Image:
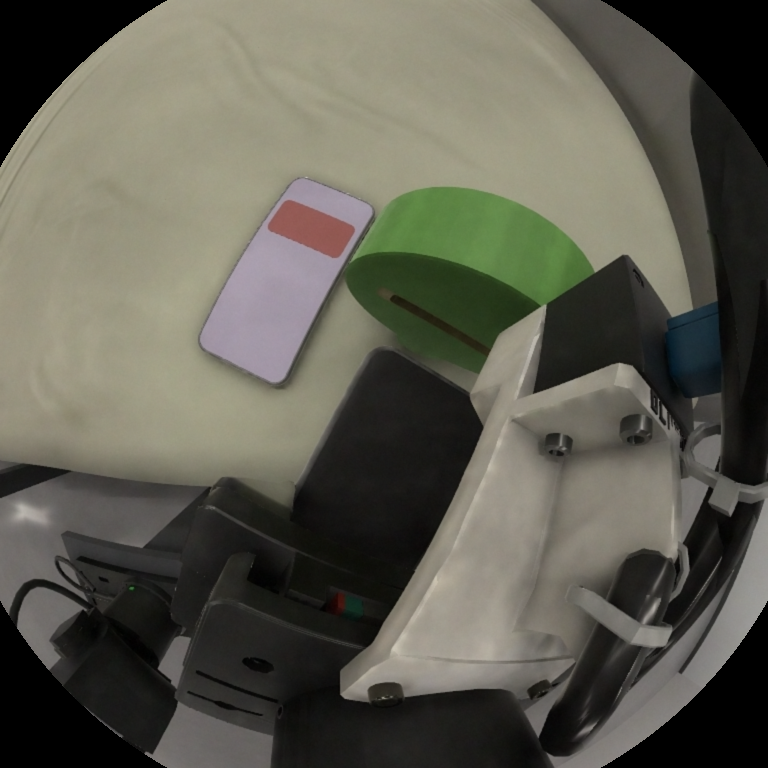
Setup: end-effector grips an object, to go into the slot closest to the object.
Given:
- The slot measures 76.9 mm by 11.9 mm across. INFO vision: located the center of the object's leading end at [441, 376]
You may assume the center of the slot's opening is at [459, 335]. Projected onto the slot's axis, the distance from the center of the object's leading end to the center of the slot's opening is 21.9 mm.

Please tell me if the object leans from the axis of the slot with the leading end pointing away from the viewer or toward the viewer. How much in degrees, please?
away, 3 degrees

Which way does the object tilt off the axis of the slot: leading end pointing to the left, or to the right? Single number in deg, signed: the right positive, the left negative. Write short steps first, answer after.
Leading end at [441, 376]
50 mm back along its center line: [394, 467]
If it were straight, that would be at [398, 468]
The difference has a component of 3.9 px to the left
At about 2.06 px/mm, that's 3.9 / 2.06 = 1.9 mm
Its tail end leans asin(1.9 / 50) = 2° that way, so its leading end points to the right
Answer: +2

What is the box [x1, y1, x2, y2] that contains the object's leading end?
[384, 342, 494, 406]

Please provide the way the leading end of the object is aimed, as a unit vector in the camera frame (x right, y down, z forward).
[0.47, -0.87, 0.12]

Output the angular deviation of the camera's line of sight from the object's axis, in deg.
77 degrees

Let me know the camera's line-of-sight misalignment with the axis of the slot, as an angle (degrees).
71 degrees

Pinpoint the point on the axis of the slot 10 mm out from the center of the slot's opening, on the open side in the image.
[451, 353]

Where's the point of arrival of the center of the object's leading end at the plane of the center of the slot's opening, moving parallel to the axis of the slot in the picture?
[459, 338]

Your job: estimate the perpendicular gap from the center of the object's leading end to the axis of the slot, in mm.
4.1 mm

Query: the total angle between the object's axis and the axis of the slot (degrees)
4 degrees
